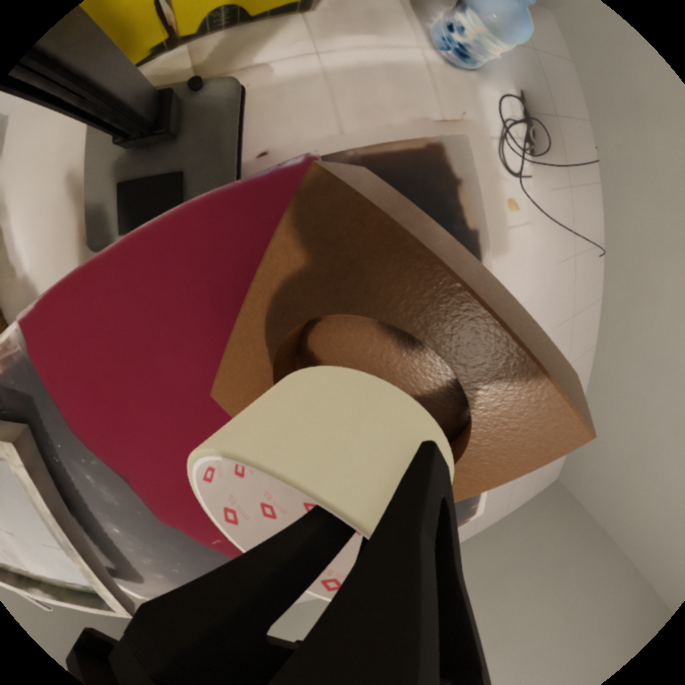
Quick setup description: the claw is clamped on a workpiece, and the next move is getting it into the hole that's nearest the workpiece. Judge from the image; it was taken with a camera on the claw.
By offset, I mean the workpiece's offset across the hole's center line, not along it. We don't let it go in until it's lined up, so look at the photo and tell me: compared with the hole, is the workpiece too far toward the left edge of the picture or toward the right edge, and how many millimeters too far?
Toward the right edge, 5.1 mm

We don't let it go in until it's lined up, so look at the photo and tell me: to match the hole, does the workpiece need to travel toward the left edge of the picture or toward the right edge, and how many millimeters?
Toward the left edge, 5.1 mm

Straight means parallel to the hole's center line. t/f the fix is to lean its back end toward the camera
false

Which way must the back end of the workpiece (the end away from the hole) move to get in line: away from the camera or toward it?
Away from the camera

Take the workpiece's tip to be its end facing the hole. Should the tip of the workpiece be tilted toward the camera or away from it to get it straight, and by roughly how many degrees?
Toward the camera, 6°

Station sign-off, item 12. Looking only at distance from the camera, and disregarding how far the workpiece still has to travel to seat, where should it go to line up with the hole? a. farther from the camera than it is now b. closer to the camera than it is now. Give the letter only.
b

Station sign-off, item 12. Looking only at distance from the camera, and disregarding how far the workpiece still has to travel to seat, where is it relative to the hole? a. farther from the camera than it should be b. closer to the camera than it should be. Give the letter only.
a

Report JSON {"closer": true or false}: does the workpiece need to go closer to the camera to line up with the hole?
{"closer": true}
